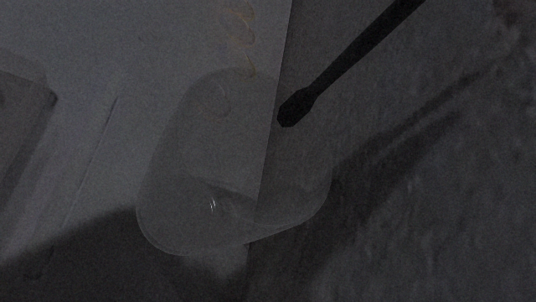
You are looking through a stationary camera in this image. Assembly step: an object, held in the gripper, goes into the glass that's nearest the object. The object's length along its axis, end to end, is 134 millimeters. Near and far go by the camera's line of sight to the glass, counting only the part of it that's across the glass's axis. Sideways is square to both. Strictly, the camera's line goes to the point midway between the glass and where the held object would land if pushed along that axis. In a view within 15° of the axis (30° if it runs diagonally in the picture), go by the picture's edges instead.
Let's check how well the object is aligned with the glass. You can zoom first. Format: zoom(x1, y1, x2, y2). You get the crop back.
zoom(130, 10, 390, 270)
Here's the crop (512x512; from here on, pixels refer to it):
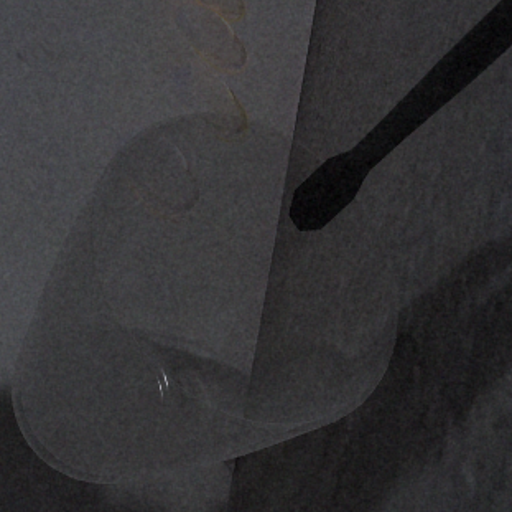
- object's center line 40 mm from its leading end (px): [456, 70]
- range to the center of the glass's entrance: 13.3 cm
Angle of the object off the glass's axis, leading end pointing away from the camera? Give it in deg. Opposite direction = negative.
-8
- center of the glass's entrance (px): [262, 257]
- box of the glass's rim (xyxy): [99, 117, 394, 423]
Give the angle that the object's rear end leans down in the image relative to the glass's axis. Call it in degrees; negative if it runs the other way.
-1
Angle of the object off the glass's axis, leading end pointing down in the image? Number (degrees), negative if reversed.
1
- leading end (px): [294, 222]
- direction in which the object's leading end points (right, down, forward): [-0.56, 0.49, 0.67]
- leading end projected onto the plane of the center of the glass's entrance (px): [260, 252]
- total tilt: 8°
